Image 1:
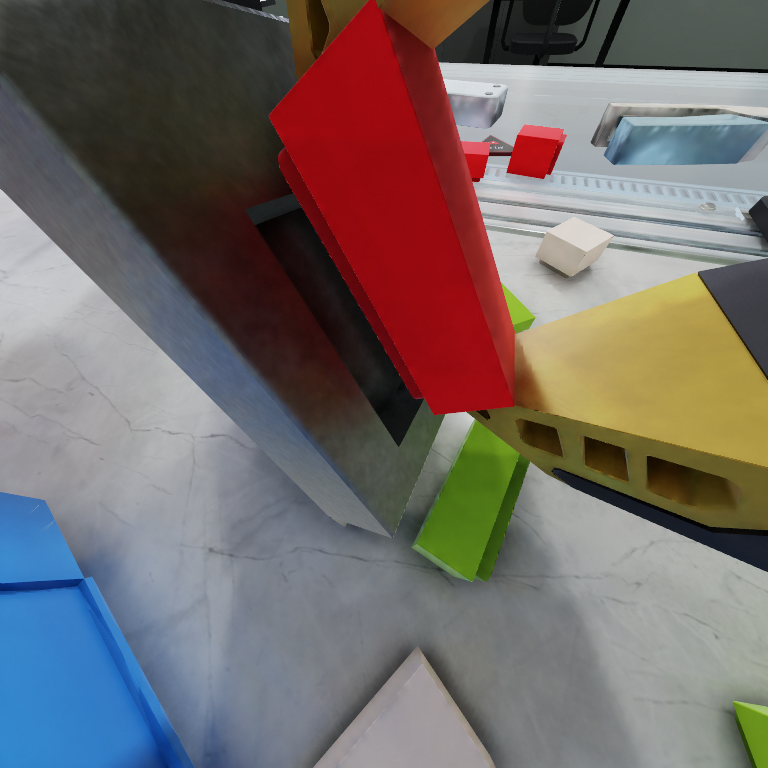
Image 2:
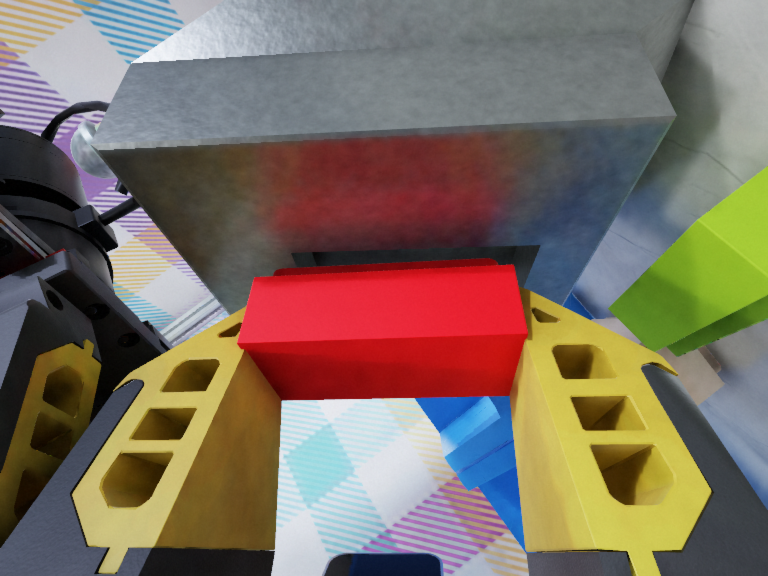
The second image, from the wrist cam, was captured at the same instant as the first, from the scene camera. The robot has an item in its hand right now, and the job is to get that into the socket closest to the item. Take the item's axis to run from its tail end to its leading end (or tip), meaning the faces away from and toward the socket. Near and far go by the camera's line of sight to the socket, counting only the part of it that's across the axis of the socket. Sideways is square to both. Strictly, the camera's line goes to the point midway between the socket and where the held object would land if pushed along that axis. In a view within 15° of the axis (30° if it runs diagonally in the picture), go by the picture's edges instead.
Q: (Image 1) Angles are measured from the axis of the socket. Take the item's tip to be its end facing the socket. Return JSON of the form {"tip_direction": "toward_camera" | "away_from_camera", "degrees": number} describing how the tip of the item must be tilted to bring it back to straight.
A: {"tip_direction": "away_from_camera", "degrees": 7}
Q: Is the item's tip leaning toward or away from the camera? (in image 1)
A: It's leaning toward the camera.
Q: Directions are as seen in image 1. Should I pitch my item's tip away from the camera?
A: Yes.
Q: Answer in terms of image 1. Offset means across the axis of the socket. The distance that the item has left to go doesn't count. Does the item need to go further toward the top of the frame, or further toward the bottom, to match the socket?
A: Further toward the bottom
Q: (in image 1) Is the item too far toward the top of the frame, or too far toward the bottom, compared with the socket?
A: Too far toward the top
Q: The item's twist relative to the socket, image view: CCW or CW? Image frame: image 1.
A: CCW
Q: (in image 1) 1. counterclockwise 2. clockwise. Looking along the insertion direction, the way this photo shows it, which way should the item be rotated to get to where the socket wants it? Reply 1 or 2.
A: 2
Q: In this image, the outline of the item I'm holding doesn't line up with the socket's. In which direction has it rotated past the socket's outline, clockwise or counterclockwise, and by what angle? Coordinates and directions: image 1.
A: Counterclockwise, 2°.
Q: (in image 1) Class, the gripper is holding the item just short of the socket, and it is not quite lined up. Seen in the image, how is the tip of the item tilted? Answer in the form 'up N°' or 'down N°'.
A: down 2°
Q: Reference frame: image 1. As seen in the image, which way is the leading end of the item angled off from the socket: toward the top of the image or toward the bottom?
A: bottom
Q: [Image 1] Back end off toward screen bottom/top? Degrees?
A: Toward screen top, 2°
